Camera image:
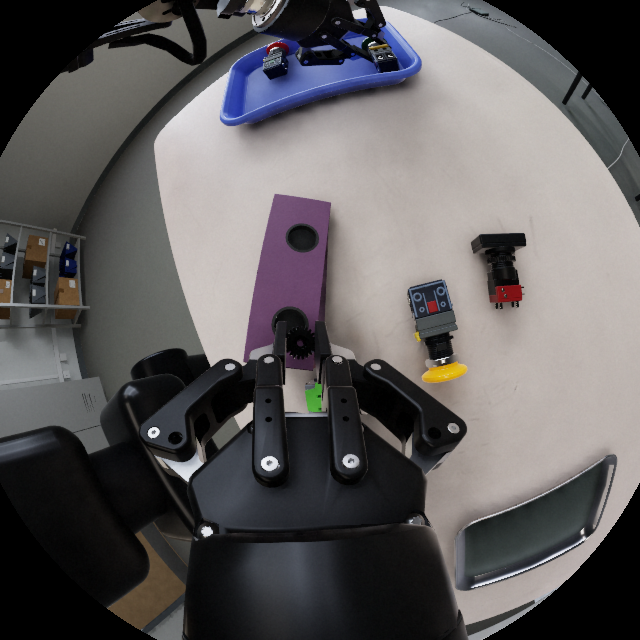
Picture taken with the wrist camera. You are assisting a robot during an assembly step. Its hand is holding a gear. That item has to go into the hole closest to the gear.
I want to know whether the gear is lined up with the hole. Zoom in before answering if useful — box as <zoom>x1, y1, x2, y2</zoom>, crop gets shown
<zoom>230, 290, 360, 420</zoom>
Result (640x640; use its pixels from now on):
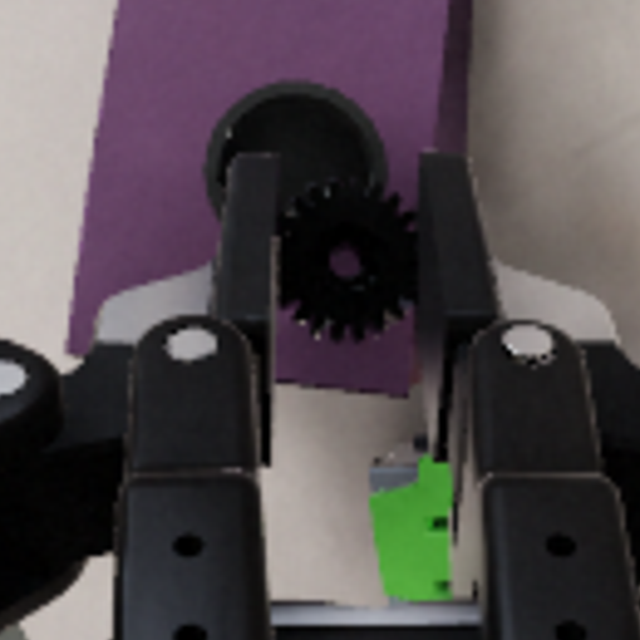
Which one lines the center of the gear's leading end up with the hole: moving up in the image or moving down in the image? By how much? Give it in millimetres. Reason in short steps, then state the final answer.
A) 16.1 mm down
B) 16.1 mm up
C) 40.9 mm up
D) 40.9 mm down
Leading end at [343, 266], hole at [296, 170]
Gap along the axis ≈ 18.0 mm
Pushed straight in, it lands at [334, 273]
Its miss has a component of 102.5 px down in the image
Scale that way ≈ 6.36 px/mm
Offset = 102.5 / 6.36 = 16.1 mm
=> B
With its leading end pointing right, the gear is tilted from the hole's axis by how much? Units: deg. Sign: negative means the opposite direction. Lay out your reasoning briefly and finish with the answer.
Leading end at [343, 266]
10 mm back along its center line: [346, 258]
If it were straight, that would be at [350, 261]
The difference has a component of 3.4 px left
At about 7.47 px/mm, that's 3.4 / 7.47 = 0.5 mm
Its rear end leans asin(0.5 / 10) = 3° that way, so its leading end points right
=> 3
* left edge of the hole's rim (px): [217, 168]
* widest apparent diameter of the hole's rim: 156 px
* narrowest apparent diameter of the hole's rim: 153 px
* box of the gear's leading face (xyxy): [267, 191, 420, 342]
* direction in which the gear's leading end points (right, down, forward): [-0.12, 0.20, 0.97]
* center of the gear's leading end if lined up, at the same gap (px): [301, 152]
